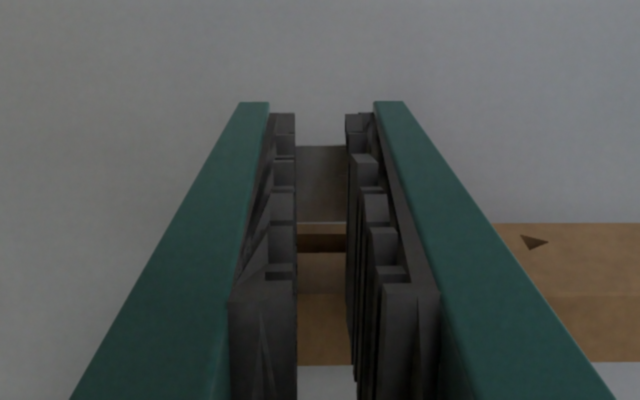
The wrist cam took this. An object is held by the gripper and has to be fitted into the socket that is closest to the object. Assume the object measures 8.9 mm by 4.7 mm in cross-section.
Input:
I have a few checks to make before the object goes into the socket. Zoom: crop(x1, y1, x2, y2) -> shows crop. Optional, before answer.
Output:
crop(220, 90, 450, 320)
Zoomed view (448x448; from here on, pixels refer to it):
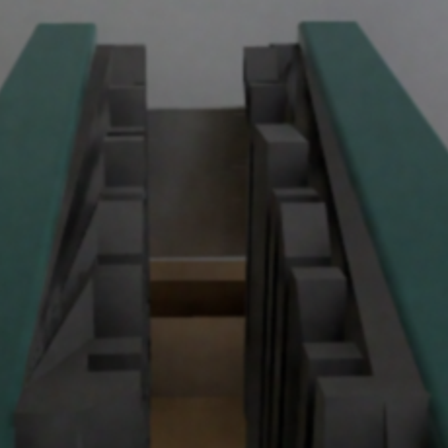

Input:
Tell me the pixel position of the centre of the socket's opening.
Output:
(191, 298)

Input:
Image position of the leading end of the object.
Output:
(190, 238)

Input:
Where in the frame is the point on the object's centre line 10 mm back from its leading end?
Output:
(191, 131)

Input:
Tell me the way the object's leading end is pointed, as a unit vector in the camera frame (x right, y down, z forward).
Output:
[0.00, 0.79, 0.61]

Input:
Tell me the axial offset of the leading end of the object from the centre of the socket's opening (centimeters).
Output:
0.71 cm

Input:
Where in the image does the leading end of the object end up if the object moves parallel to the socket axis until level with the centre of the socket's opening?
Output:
(189, 313)

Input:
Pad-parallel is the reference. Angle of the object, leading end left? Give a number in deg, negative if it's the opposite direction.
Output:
0

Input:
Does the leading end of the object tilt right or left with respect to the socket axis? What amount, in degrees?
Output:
0°

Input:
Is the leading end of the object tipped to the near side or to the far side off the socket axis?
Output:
far side

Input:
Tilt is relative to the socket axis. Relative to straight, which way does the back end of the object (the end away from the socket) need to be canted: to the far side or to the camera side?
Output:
Far side
